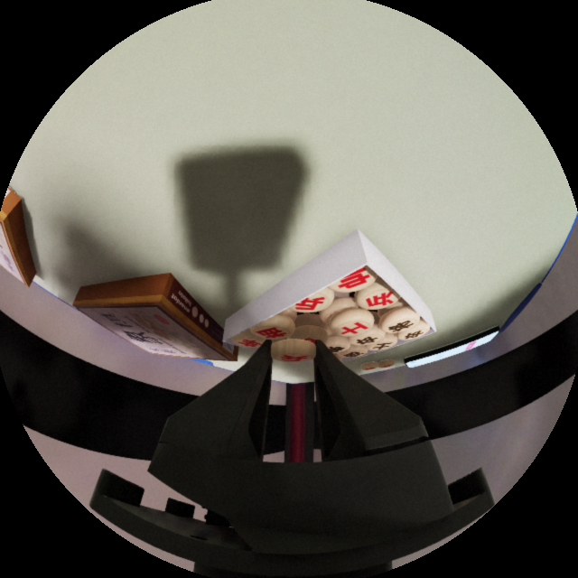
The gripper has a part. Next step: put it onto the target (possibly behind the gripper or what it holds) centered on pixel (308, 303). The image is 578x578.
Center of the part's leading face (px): (293, 344)
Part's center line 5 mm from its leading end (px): (293, 353)
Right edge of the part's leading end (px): (315, 344)
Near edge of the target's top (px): (309, 289)
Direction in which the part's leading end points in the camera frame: [0.01, -0.85, 0.53]

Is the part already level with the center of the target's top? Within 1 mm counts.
No
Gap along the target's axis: 14.9 mm
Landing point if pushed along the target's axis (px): (293, 320)
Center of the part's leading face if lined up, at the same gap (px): (309, 330)

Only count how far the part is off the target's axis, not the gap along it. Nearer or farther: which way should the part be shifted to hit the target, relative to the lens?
Nearer

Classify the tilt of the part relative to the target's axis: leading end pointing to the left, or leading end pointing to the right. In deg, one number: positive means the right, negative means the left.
0
